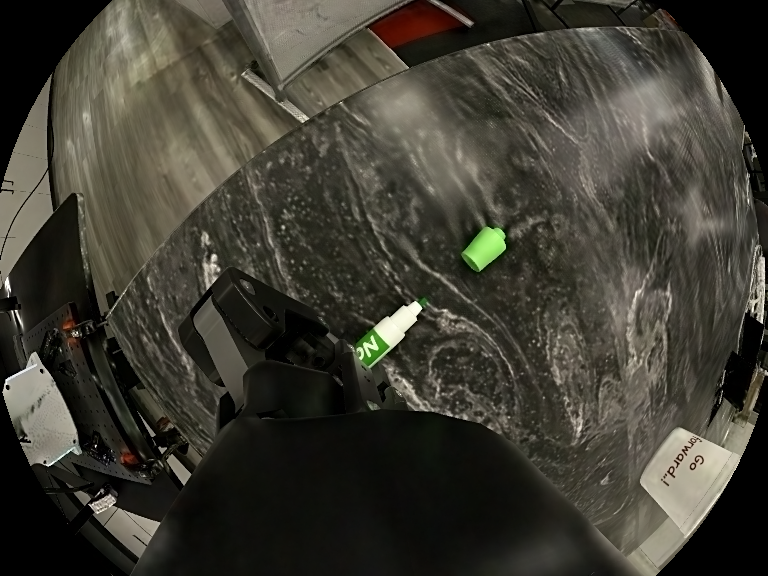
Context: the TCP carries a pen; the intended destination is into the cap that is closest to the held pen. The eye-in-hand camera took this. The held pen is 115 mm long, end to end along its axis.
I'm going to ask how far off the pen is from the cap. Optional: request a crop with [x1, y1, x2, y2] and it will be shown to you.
[360, 240, 490, 370]
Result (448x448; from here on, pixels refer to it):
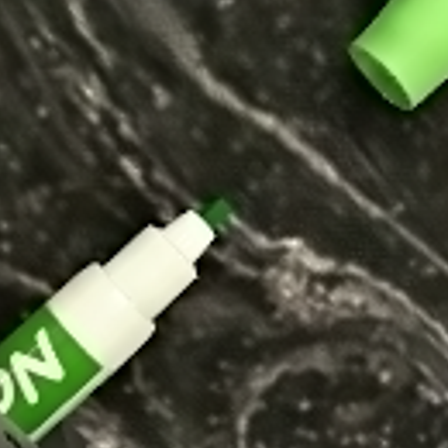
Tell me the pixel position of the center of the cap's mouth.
(380, 78)
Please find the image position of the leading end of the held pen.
(225, 203)
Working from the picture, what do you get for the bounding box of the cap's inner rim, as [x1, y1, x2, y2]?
[354, 51, 406, 105]
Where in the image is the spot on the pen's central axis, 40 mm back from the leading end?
(54, 362)
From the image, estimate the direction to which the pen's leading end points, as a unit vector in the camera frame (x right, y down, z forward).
[0.73, -0.68, 0.04]
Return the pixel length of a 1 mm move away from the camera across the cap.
1.4
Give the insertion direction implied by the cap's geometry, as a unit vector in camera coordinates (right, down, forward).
[0.73, -0.68, -0.04]
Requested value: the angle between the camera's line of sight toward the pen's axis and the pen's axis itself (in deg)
82.7°
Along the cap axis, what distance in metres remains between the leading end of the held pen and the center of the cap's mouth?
0.0348 m
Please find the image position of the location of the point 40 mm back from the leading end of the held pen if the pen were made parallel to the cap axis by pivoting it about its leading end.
(55, 359)
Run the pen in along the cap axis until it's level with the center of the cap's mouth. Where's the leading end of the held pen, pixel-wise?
(367, 67)
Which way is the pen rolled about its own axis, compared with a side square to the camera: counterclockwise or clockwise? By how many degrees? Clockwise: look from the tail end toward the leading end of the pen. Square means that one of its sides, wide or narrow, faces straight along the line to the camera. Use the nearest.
Unclear from this view: probably between 47.0° clockwise and 8.0° clockwise. I'd look again from closer, or from another side.
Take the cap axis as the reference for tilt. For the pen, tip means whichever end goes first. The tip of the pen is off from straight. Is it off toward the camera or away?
away
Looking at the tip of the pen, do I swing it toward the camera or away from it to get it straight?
Toward
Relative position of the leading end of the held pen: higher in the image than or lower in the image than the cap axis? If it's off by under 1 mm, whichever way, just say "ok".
Higher
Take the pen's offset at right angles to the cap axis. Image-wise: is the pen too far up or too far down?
Too far up
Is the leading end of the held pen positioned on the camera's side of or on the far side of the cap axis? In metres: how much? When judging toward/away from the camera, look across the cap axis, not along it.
Can't tell exactly from this view: probably between 0.0000 m and 0.0100 m to the far side. A closer look or another angle would help.
